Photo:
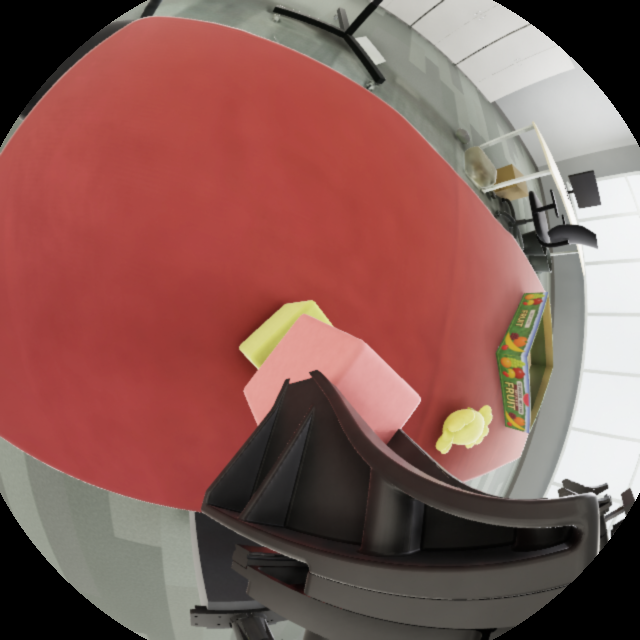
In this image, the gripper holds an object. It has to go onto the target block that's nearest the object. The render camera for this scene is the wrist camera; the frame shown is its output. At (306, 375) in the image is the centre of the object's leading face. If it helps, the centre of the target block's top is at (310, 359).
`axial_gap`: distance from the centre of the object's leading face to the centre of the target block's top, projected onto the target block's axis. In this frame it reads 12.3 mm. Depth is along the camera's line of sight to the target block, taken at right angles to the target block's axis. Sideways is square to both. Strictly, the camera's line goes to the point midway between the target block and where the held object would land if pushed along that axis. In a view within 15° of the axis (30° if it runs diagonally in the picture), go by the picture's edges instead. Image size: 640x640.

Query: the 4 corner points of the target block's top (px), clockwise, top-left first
(251, 357), (314, 299), (359, 359), (308, 415)
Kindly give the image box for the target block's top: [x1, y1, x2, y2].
[251, 299, 359, 415]
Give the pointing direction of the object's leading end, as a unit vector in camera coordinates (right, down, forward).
[-0.45, -0.21, 0.87]
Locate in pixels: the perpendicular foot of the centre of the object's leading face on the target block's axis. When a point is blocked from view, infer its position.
(318, 362)
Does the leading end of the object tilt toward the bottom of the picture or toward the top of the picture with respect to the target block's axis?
Up
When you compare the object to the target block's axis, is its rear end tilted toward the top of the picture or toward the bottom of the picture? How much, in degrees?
Down, 10°
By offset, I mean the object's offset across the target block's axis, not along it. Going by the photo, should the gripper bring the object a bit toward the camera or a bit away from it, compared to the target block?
A bit away from the camera, 3.9 mm.
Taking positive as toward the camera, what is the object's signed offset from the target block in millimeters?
+3.9 mm
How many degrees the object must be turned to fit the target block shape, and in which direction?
12° clockwise
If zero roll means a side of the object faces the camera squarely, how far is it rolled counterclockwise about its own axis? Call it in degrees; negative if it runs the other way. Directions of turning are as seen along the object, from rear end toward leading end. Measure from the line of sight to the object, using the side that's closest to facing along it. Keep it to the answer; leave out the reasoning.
9
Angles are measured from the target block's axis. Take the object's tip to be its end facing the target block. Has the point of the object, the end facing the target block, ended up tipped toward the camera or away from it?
Toward the camera
